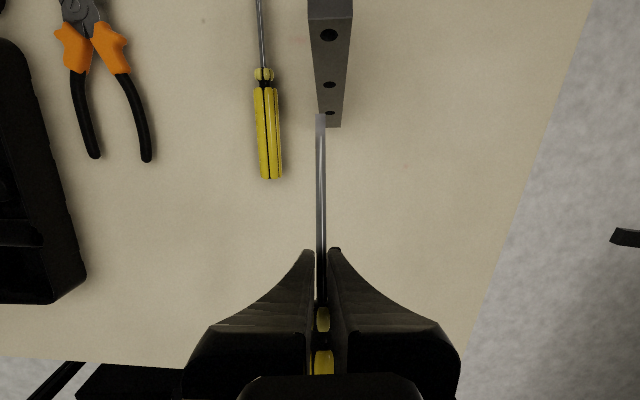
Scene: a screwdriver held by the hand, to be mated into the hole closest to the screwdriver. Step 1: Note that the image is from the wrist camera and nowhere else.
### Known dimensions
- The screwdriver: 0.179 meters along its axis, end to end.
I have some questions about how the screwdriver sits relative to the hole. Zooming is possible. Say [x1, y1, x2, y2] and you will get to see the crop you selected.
[240, 40, 400, 200]
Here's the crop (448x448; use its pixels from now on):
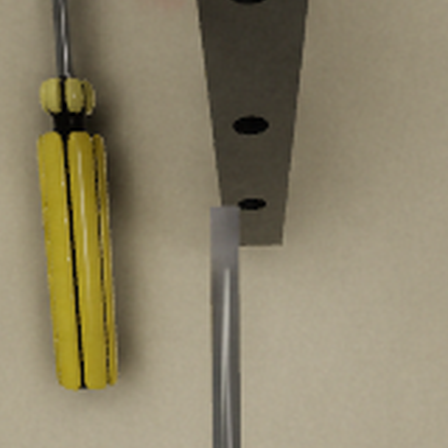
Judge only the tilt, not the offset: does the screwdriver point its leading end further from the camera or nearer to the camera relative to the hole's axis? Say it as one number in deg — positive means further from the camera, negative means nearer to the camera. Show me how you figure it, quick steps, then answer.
If it were straight, the screwdriver would be seen about 68° from end-on
It's seen about 69° from end-on
Its back end leans 69 - 68 = 1° further from the camera, so its leading end points nearer to the camera
Answer: -1
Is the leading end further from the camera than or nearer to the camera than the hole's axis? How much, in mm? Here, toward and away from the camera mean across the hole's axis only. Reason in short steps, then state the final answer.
Leading end at [224, 207], hole at [250, 125]
Gap along the axis ≈ 17.3 mm
Pushed straight in, it lands at [223, 110]
Its miss has a component of 15.6 px nearer to the camera
Scale that way ≈ 2.94 px/mm
Offset = 15.6 / 2.94 = 5.3 mm
Answer: 5.3 mm nearer
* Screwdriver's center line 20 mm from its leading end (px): [225, 321]
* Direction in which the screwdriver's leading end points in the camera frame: [-0.01, -1.00, 0.04]
